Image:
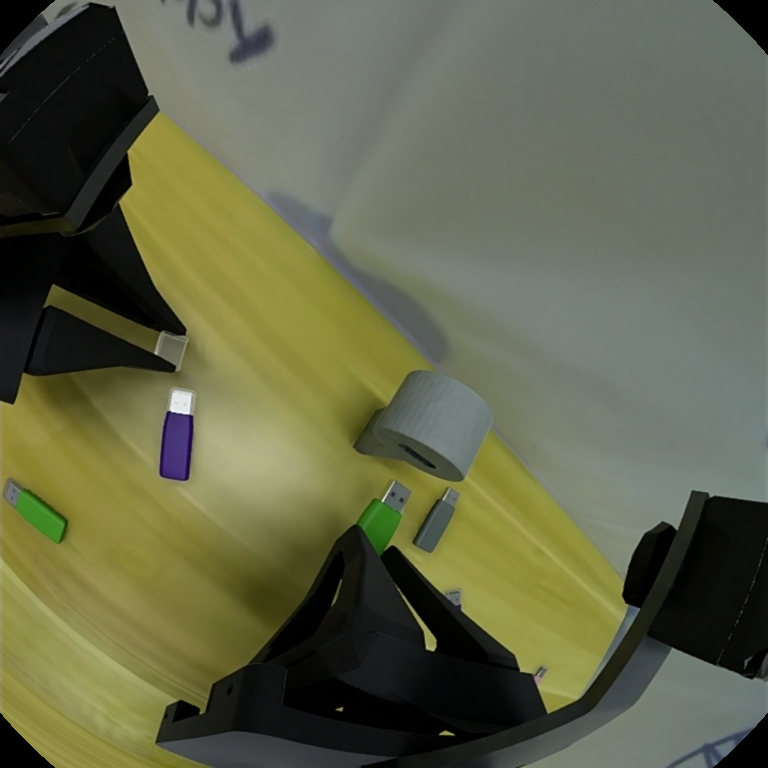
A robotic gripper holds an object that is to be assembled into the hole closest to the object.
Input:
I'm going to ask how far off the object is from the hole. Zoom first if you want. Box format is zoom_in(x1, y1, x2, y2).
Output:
zoom_in(320, 420, 490, 590)
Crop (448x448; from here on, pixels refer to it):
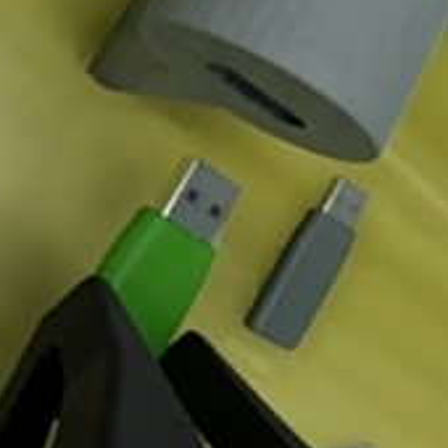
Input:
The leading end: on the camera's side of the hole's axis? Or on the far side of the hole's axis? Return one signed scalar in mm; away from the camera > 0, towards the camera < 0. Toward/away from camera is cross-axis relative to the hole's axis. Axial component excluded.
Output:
+4.7
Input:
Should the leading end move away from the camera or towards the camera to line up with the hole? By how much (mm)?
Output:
4.7 mm towards
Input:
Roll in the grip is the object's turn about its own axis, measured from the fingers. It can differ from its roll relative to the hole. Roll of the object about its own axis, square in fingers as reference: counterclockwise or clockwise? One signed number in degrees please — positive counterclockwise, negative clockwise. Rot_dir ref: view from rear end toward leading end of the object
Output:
-9
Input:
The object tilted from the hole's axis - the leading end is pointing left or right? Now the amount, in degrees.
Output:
0°
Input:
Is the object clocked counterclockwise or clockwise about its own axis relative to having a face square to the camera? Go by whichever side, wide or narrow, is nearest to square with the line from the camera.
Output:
Clockwise
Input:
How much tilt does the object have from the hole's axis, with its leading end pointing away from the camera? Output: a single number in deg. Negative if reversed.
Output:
+1
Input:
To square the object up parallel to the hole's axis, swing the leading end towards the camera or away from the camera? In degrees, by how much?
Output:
1° towards
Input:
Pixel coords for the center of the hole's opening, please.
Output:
(256, 96)
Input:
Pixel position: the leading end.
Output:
(214, 171)
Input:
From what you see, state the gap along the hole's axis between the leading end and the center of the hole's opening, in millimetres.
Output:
14.3
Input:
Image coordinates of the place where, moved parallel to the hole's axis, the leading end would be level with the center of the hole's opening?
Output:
(254, 102)
